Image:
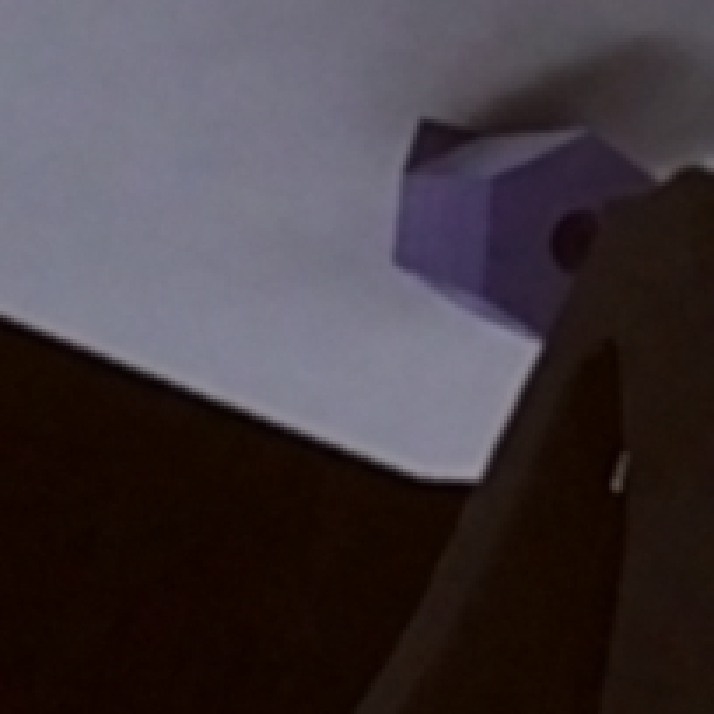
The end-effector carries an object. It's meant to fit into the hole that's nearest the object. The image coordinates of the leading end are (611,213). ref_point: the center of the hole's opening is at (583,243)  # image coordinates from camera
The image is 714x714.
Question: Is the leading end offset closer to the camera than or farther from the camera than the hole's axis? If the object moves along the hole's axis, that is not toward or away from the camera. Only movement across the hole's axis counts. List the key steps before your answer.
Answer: Leading end at (611,213), hole at (583,243)
Gap along the axis ≈ 16.9 mm
Pushed straight in, it lands at (553,207)
Its miss has a component of 34.8 px closer to the camera
Scale that way ≈ 8.11 px/mm
Offset = 34.8 / 8.11 = 4.3 mm
Answer: Closer
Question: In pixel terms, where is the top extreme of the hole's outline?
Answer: (588,208)
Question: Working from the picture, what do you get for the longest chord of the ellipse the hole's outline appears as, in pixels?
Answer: 71 px
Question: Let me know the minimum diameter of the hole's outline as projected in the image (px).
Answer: 65 px
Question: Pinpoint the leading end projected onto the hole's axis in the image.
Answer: (643,254)
